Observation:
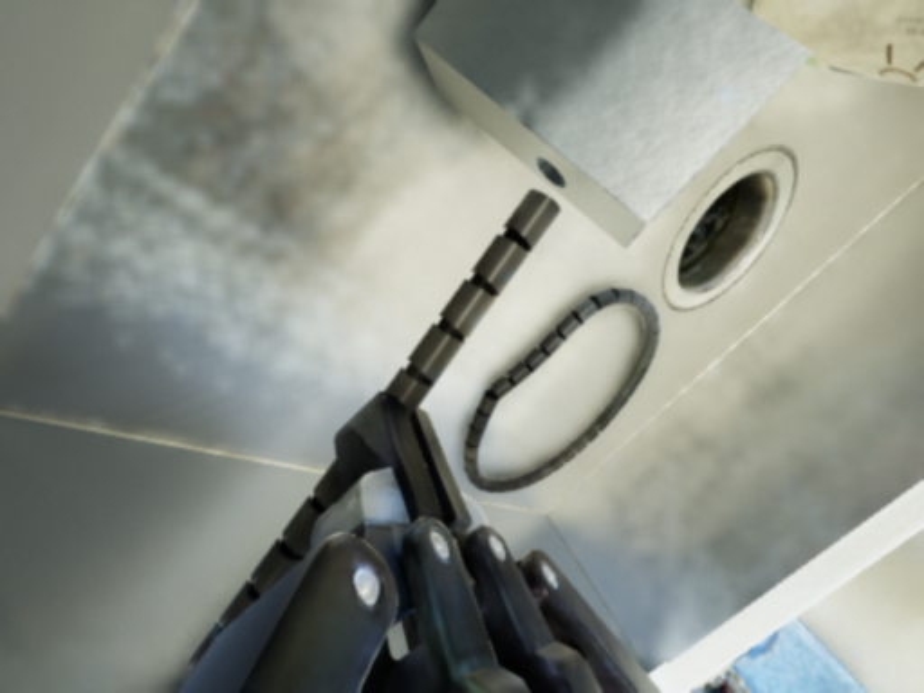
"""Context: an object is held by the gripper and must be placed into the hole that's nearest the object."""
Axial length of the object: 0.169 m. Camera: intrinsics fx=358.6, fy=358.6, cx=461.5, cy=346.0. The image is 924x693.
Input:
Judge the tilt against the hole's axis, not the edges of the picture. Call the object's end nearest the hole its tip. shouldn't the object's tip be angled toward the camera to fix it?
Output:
yes

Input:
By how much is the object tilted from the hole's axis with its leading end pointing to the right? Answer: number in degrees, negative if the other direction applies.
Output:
-6

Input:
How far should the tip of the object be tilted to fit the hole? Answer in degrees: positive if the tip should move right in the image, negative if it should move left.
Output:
+6°

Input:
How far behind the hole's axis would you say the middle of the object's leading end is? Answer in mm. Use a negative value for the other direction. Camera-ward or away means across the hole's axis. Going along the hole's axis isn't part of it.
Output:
-6

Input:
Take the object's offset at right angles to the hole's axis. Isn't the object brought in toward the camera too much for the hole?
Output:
Yes
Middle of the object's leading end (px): (546, 198)
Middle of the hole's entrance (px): (550, 172)
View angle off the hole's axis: 73°
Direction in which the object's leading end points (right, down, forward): [0.59, -0.81, -0.03]
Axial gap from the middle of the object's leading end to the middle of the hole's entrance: 7 mm
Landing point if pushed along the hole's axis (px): (565, 177)
